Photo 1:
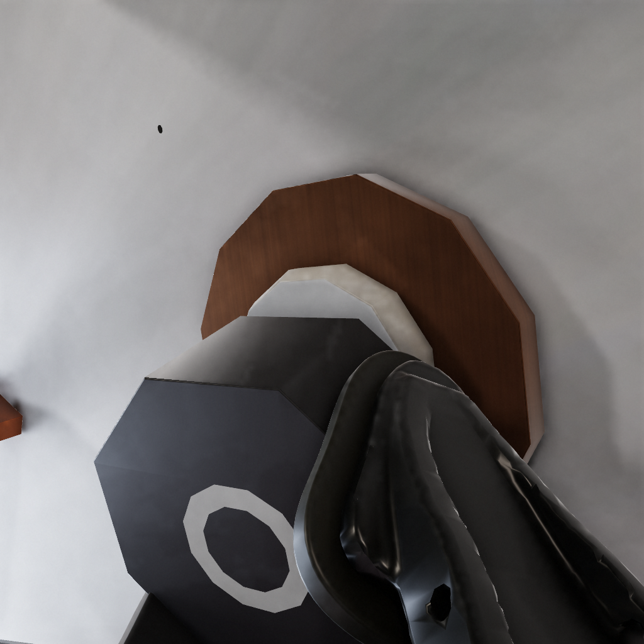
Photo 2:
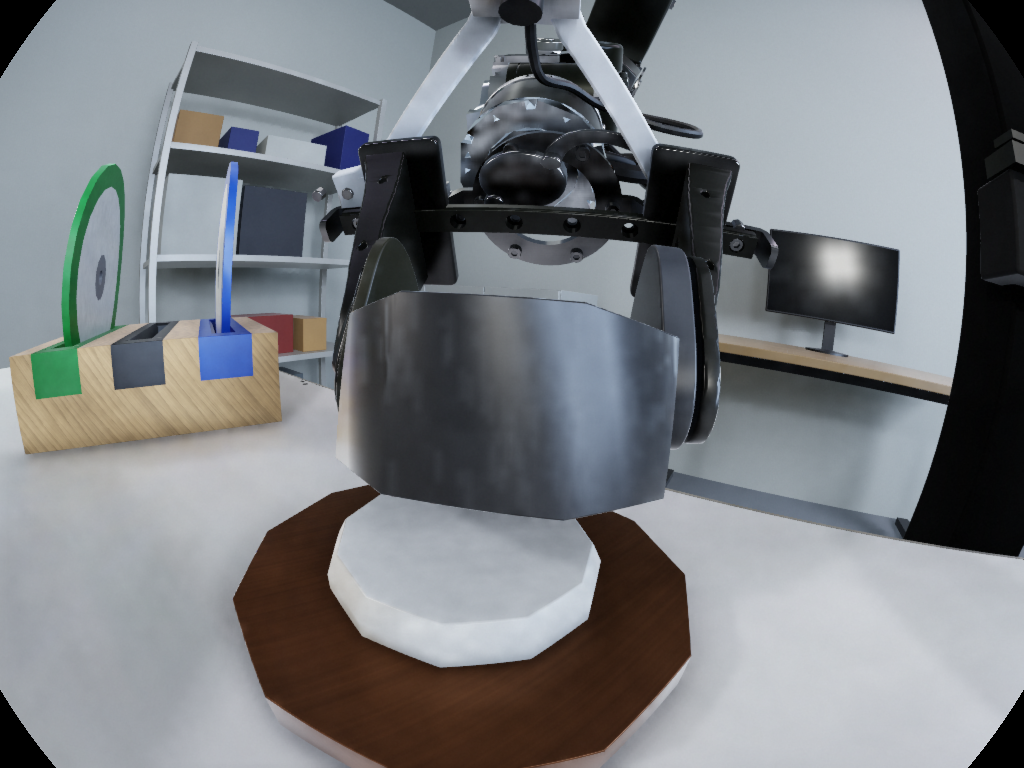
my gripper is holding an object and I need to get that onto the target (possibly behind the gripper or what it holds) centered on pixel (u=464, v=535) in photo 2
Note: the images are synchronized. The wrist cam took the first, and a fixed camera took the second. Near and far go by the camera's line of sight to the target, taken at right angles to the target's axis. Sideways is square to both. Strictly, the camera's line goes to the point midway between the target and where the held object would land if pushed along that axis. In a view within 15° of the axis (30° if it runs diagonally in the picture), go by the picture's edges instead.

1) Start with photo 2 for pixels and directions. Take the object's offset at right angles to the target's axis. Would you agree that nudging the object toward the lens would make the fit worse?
No

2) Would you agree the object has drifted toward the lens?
No

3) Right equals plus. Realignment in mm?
-6 mm

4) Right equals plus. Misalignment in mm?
6 mm

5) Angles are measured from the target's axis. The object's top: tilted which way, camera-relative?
Away from the camera.

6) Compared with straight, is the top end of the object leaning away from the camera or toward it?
Away

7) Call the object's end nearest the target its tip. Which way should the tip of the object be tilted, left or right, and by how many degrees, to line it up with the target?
Right, 2.6 degrees
